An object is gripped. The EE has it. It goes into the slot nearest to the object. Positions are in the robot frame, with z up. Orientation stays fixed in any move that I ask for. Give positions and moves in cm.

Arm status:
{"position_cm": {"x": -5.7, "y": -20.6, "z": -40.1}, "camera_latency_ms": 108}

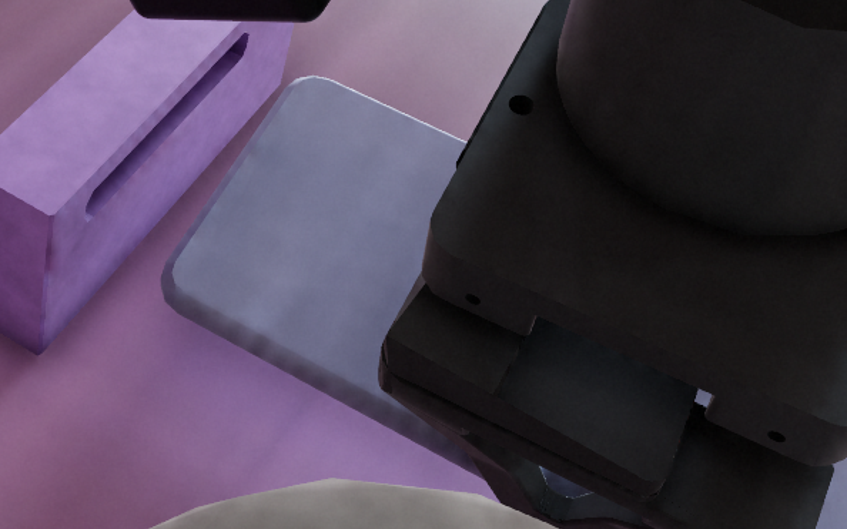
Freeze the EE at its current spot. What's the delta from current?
{"x": 0.0, "y": 0.0, "z": 0.0}
